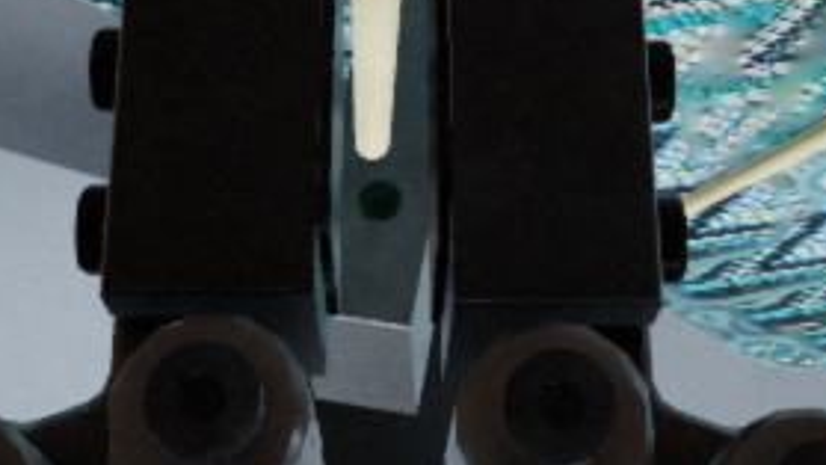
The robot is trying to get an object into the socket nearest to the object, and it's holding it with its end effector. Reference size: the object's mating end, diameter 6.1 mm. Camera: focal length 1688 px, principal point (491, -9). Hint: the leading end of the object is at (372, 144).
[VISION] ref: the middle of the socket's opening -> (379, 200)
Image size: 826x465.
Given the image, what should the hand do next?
Swing the object's tail end 12° away from the camera, pivoting on its leading end. Move the object 2.1 mm away from the camera. Then push it straight in.
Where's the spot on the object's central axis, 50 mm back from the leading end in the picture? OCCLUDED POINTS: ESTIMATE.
(374, 63)
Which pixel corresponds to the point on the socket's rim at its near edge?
(382, 220)
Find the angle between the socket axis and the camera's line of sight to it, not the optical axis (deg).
23°
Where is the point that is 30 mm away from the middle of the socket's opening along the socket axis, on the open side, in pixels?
(372, 132)
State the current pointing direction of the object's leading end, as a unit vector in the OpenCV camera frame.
[-0.07, 0.33, 0.94]
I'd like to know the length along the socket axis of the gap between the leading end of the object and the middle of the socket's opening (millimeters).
29.7 mm
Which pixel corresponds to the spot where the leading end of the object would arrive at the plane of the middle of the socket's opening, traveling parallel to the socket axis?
(379, 210)
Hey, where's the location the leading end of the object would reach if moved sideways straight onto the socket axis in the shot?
(372, 133)
